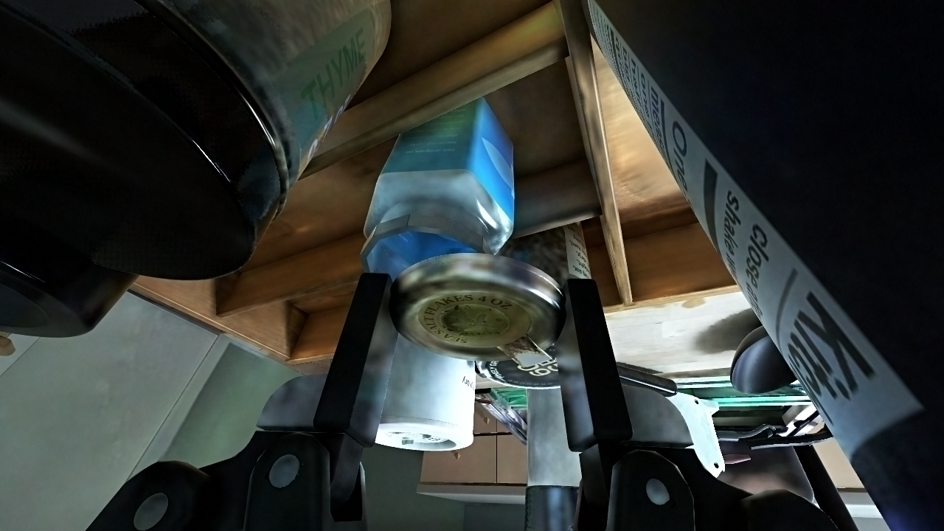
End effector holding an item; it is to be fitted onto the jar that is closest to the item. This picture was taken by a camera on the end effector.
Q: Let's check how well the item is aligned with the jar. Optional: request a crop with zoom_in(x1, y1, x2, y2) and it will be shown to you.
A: zoom_in(200, 100, 590, 490)
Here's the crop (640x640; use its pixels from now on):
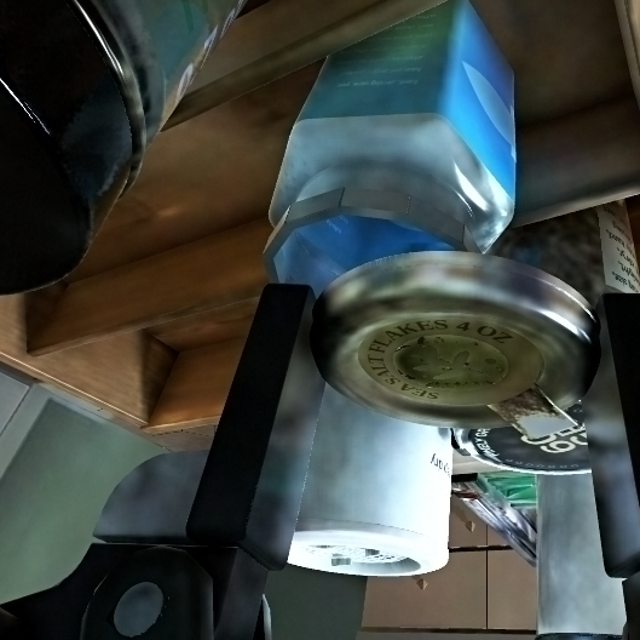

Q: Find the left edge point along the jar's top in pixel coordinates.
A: x=263, y=273

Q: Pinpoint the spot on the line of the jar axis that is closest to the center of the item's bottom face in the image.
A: x=364, y=345

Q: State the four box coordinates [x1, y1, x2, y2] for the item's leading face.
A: [312, 248, 602, 402]

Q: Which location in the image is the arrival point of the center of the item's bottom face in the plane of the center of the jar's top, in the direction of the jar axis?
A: x=458, y=281

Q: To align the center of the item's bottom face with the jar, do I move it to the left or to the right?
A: left

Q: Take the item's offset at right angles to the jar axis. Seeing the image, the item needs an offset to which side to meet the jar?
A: The left

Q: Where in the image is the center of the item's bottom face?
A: x=454, y=341

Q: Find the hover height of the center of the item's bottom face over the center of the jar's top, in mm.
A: 13 mm

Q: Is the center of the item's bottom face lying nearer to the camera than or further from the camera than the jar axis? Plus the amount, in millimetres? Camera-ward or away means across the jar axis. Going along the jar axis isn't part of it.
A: nearer, 5 mm

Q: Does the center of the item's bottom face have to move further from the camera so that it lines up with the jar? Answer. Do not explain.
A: yes

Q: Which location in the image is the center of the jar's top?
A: x=375, y=286

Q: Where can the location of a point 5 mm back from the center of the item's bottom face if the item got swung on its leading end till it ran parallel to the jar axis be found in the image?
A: x=453, y=367

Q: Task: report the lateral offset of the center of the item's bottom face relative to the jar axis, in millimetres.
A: 16 mm
